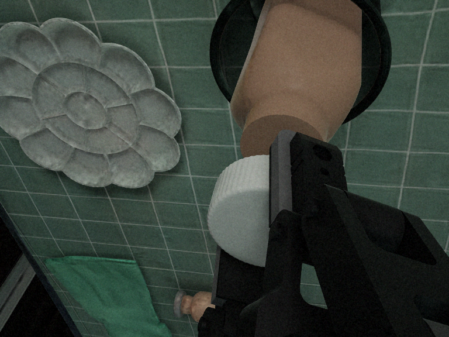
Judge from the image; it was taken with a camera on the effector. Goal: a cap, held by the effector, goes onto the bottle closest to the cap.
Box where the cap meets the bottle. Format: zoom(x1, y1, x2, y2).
zoom(170, 50, 410, 290)
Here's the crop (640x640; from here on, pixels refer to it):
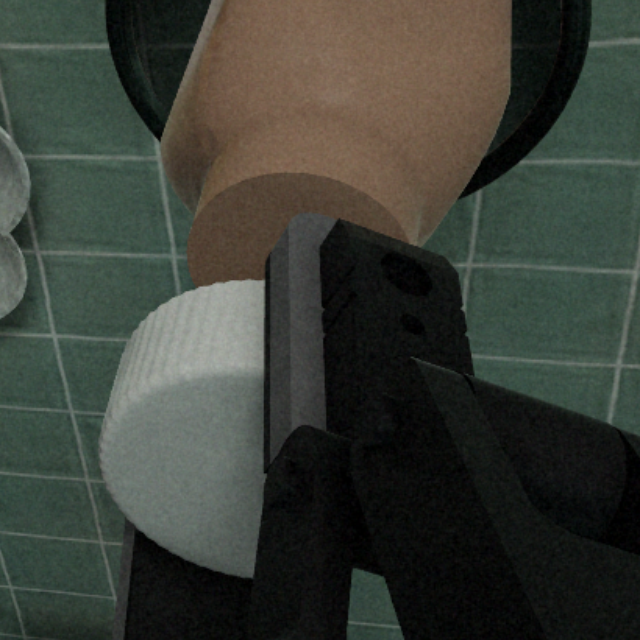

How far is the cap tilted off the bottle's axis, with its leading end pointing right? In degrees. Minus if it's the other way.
-1
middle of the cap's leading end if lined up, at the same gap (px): (270, 407)
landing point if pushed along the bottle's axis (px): (297, 254)
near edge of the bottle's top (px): (316, 174)
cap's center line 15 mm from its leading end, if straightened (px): (253, 481)
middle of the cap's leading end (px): (269, 396)

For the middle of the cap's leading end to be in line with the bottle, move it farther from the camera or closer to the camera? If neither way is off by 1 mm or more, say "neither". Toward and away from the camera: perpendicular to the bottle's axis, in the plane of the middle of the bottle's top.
farther

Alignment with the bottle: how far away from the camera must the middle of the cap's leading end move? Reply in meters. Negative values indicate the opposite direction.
0.002
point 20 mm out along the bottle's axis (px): (280, 356)

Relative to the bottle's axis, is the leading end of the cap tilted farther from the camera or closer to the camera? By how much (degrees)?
farther, 1°
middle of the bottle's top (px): (298, 266)
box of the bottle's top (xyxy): [186, 172, 415, 349]
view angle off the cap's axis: 45°
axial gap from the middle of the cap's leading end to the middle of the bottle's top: 0.030 m
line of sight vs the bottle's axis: 40°
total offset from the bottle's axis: 0.002 m
